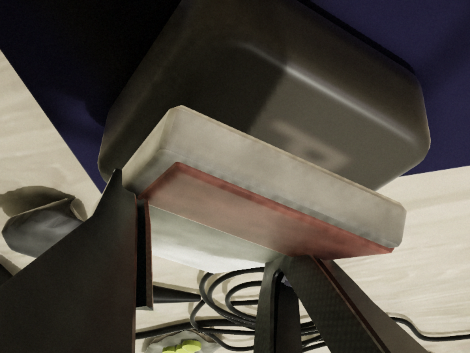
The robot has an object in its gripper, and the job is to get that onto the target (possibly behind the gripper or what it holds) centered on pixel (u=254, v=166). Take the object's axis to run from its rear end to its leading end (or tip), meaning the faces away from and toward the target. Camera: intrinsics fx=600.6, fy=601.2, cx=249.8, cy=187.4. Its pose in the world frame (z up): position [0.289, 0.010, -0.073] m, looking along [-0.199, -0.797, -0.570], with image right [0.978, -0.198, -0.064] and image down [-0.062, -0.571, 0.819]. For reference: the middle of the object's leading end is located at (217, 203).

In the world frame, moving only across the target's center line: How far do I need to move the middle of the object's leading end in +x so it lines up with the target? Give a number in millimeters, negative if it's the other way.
1.7
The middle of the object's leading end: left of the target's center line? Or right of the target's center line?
left
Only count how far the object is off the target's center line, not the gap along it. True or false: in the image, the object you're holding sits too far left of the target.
True
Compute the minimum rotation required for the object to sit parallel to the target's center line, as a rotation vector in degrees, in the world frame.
[-14, 13, 0]
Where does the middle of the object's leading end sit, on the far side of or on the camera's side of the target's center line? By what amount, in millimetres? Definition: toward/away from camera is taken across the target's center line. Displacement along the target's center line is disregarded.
camera's side, 27.7 mm
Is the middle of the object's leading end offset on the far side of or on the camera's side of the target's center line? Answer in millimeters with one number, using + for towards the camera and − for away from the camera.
27.7
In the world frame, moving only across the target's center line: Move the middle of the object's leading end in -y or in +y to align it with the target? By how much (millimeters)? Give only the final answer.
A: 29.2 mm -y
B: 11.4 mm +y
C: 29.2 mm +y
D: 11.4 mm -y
A
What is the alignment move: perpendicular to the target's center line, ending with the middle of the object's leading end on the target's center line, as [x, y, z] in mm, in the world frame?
[1.7, -29.2, 0.0]
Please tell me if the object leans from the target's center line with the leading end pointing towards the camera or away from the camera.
towards
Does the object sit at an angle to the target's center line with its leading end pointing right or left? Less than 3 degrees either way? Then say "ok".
right
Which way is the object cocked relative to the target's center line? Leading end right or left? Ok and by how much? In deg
right, 9 degrees
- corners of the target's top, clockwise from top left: (212, 22), (445, 148), (280, 254), (89, 183)
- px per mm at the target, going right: 3.1
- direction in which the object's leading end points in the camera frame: [0.24, -0.92, 0.30]
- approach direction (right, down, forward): [0.06, -0.82, 0.57]
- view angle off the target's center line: 53 degrees
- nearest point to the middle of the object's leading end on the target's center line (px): (247, 259)
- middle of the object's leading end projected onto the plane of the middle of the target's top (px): (228, 104)
